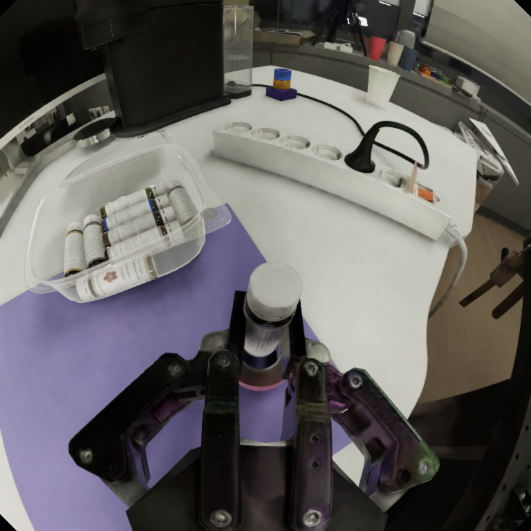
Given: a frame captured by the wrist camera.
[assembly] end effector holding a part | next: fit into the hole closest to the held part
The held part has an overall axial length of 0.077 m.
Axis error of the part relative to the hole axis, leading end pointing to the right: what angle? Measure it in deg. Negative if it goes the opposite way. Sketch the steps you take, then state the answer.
Leading end at (259, 341)
50 mm back along its center line: (268, 310)
If it were straight, that would be at (261, 310)
The difference has a component of 6.6 px to the right
At about 2.1 px/mm, that's 6.6 / 2.1 = 3.1 mm
Its tail end leans asin(3.1 / 50) = 4° that way, so its leading end points to the left
Answer: -4
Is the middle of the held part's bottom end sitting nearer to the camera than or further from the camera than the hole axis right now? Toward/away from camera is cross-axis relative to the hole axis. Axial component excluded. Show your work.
Leading end at (259, 341), hole at (260, 349)
Gap along the axis ≈ 2.4 mm
Pushed straight in, it lands at (258, 342)
Its miss has a component of 6.8 px further from the camera
Scale that way ≈ 1.43 px/mm
Offset = 6.8 / 1.43 = 4.8 mm
Answer: further
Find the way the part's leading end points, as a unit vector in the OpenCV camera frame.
[-0.11, 0.56, 0.82]
